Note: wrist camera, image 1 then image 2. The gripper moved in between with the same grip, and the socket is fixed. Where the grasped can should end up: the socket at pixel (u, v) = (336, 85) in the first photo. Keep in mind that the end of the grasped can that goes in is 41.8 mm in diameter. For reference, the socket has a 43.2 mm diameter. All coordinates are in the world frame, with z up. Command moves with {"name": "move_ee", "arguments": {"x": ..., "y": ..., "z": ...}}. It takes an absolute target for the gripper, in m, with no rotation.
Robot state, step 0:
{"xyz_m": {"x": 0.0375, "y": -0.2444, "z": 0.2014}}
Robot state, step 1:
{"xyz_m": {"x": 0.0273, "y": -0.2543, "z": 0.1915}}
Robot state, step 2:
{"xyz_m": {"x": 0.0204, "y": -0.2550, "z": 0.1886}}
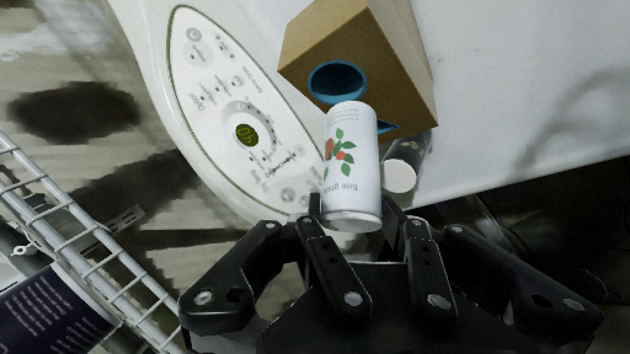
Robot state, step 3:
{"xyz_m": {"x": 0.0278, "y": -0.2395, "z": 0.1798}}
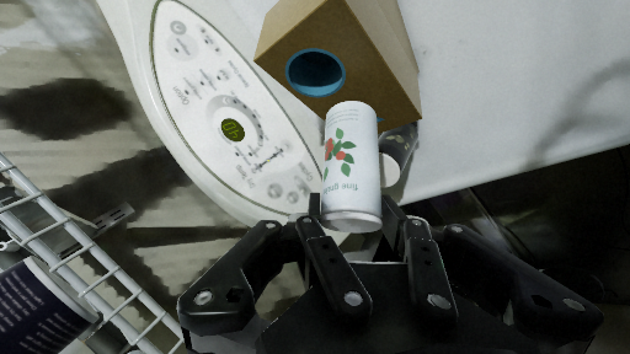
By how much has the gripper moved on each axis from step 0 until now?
{"x": -0.0097, "y": 0.0049, "z": -0.0216}

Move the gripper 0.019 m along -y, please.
{"name": "move_ee", "arguments": {"x": 0.0278, "y": -0.2585, "z": 0.1798}}
